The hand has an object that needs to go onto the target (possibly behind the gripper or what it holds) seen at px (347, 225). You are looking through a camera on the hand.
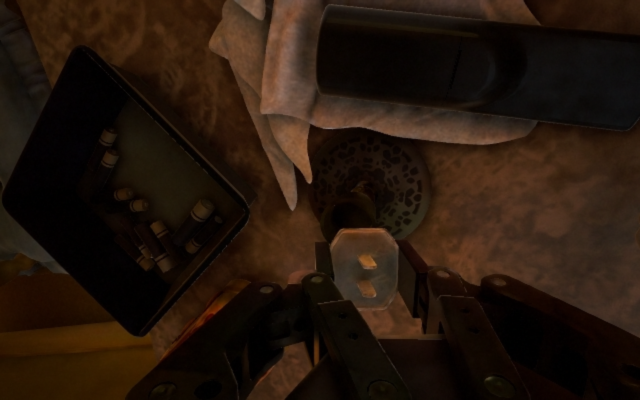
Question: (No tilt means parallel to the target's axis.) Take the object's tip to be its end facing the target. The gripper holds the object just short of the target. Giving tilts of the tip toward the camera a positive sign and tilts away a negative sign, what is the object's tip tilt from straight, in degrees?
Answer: -13.9°

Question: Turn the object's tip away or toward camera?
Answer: toward

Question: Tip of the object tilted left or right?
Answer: Left

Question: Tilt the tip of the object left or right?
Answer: Right

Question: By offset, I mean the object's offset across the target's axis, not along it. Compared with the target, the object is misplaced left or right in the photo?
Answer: Right

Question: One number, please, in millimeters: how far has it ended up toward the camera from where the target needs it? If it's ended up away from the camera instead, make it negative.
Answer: -12 mm

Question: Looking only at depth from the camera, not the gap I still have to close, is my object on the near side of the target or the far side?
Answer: It's on the far side.

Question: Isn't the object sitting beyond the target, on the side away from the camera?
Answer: Yes
